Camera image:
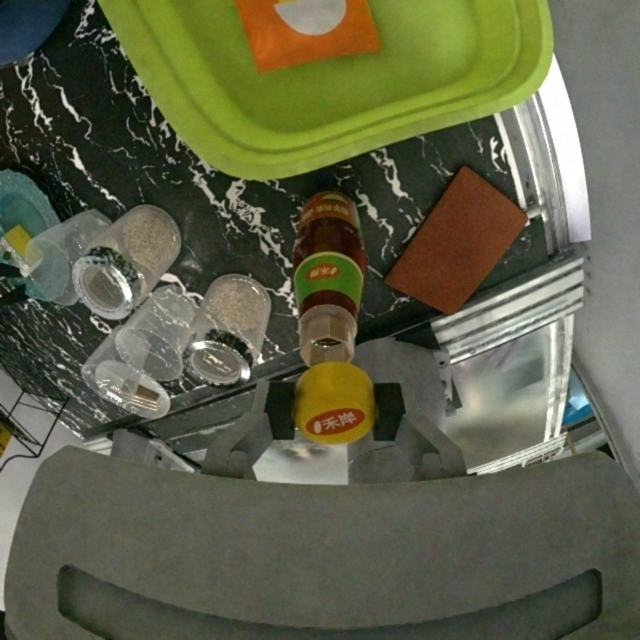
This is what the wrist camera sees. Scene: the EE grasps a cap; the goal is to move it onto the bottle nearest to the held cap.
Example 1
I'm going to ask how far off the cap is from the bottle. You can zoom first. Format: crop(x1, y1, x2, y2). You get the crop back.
crop(250, 300, 420, 470)
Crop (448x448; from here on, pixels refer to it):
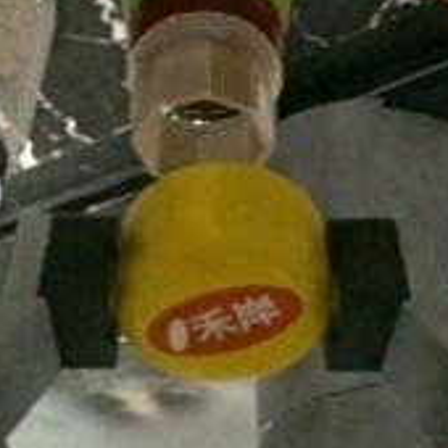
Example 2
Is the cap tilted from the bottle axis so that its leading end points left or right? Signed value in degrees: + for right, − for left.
0
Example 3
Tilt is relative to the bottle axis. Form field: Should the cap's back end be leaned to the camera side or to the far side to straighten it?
The back end should be leaned 10° to the far side.
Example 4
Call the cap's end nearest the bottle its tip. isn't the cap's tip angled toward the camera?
no
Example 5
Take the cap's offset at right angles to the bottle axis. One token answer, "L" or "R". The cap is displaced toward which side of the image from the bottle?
R
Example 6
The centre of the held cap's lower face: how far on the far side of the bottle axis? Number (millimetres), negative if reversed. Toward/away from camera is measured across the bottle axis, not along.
-5
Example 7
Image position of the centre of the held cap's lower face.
(222, 240)
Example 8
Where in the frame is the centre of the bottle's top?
(202, 144)
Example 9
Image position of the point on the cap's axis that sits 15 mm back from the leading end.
(223, 312)
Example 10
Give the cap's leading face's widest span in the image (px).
201 px
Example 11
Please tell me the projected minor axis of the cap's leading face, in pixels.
146 px
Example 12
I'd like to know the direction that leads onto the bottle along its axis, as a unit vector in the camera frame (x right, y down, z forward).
[0.03, -0.64, 0.77]
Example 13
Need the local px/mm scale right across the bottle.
5.6
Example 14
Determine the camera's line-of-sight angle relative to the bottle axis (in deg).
46 degrees
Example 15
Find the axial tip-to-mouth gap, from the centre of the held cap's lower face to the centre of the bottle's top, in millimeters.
25 mm
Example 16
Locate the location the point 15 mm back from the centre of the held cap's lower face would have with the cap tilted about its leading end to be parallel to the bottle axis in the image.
(222, 322)
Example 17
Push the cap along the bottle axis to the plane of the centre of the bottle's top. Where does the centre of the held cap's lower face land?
(222, 124)
